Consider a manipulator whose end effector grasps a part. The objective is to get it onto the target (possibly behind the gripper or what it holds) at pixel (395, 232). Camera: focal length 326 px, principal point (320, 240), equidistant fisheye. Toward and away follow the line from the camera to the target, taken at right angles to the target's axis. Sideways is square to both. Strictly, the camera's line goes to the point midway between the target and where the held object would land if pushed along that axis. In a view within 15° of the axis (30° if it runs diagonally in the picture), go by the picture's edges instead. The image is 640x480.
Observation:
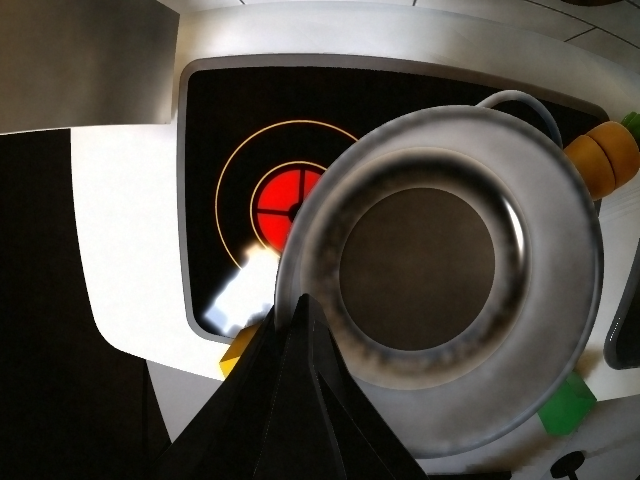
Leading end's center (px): (423, 273)
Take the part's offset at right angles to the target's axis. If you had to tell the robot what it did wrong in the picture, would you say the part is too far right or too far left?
I'd say it's too far right.
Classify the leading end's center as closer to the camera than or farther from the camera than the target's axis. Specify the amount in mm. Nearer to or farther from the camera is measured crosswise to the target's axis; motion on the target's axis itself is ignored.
Farther, 10.4 mm
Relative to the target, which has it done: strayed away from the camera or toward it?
away
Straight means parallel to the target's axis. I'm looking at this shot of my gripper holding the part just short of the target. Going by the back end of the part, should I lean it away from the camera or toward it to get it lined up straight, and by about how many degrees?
Away from the camera, 6°
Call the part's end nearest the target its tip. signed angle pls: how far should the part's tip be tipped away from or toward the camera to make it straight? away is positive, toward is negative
-6°
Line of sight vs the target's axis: 16 degrees
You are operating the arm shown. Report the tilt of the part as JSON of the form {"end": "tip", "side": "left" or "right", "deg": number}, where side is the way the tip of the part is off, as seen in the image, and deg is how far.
{"end": "tip", "side": "left", "deg": 13}
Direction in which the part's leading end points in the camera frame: [-0.02, -0.11, 0.99]
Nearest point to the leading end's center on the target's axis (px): (402, 257)
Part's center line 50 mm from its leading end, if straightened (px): (444, 332)
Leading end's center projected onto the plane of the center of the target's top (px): (411, 244)
